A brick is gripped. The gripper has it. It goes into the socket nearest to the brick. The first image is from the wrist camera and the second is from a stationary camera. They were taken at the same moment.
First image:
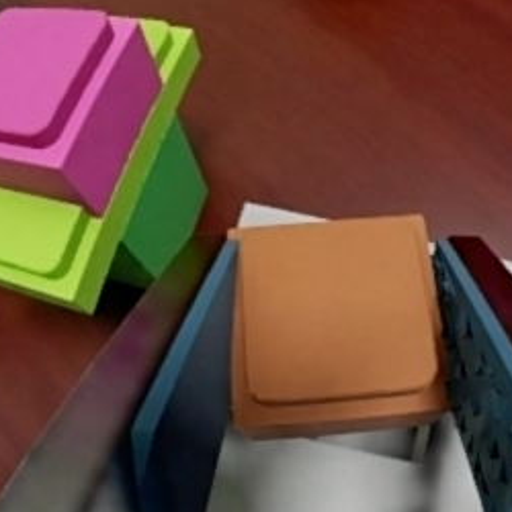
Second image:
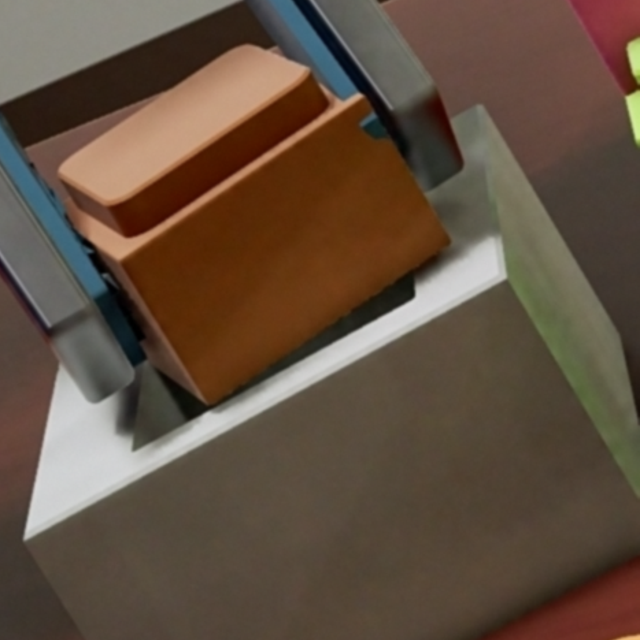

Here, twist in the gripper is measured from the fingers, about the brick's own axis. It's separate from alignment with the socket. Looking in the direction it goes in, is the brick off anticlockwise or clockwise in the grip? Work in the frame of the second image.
anticlockwise
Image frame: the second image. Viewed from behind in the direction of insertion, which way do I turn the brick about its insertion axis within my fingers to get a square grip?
Clockwise
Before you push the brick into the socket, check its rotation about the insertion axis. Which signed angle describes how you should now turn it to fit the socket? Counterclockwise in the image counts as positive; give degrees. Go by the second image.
-19°
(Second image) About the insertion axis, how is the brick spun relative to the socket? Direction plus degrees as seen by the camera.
CCW 19°
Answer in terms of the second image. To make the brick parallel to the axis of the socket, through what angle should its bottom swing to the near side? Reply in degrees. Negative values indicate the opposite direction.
4
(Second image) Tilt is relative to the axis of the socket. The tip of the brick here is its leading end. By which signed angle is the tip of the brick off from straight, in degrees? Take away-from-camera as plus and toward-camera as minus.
+4°
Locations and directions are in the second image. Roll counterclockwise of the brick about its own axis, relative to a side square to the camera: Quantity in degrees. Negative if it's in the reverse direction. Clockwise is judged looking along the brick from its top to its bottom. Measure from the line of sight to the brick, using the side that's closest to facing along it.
9
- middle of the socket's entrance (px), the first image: [349, 352]
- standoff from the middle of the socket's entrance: 2 mm
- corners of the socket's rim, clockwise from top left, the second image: [145, 354], [409, 208], [415, 298], [131, 453]
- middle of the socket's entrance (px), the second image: [274, 327]
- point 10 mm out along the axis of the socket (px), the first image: [351, 340]
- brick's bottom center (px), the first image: [333, 347]
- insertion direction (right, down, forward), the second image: [0.52, 0.83, 0.20]
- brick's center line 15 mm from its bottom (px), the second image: [220, 186]
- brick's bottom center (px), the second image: [288, 298]
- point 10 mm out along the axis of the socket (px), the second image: [228, 252]
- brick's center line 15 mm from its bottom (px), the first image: [334, 322]
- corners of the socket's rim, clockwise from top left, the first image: [282, 246], [456, 285], [422, 464], [233, 420]
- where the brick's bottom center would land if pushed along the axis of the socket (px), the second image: [297, 313]
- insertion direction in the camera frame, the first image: [-0.02, 0.33, 0.94]
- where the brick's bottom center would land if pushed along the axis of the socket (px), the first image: [333, 350]
